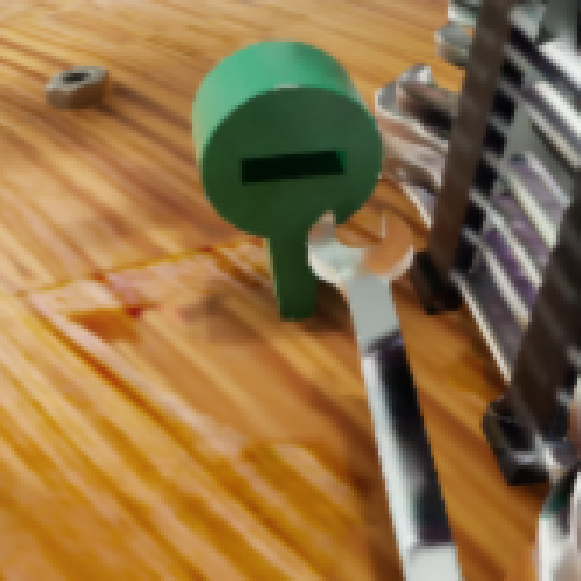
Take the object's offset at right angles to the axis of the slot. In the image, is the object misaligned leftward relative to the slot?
No

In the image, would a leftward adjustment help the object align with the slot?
Yes

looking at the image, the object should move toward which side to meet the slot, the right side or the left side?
the left side

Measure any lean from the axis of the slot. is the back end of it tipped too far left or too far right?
left

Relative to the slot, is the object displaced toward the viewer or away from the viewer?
Away from the viewer

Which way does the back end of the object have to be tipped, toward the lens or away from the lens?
Toward the lens

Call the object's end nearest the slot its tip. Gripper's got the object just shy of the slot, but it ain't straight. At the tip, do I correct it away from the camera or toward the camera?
Away
